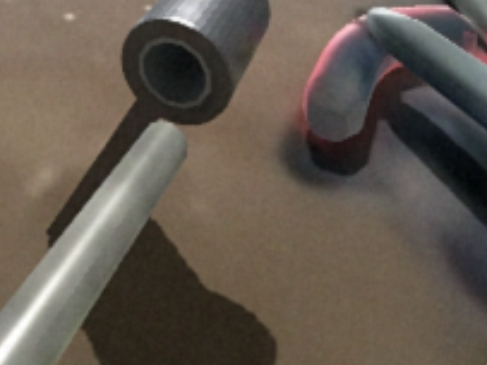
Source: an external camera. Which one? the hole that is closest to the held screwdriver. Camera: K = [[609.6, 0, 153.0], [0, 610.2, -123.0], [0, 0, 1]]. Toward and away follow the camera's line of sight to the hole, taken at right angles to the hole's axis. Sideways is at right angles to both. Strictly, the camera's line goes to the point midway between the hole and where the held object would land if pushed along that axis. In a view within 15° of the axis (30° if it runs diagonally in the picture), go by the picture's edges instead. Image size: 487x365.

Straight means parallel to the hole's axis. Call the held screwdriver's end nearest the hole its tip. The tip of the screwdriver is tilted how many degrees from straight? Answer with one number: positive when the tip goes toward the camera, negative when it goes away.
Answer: -7°
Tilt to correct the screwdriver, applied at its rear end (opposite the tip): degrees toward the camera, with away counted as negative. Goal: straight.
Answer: -7°
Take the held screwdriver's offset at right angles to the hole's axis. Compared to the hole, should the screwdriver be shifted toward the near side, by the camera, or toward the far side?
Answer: Toward the far side, 3 mm.
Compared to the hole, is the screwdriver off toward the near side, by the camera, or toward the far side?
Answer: Toward the near side, 3 mm.
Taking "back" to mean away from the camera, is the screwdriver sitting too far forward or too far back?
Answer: too far forward
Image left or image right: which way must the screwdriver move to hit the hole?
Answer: Image left
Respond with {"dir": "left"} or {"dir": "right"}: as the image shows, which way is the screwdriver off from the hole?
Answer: {"dir": "right"}
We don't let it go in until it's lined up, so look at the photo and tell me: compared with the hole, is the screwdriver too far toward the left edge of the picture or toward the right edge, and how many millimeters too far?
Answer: Toward the right edge, 4 mm
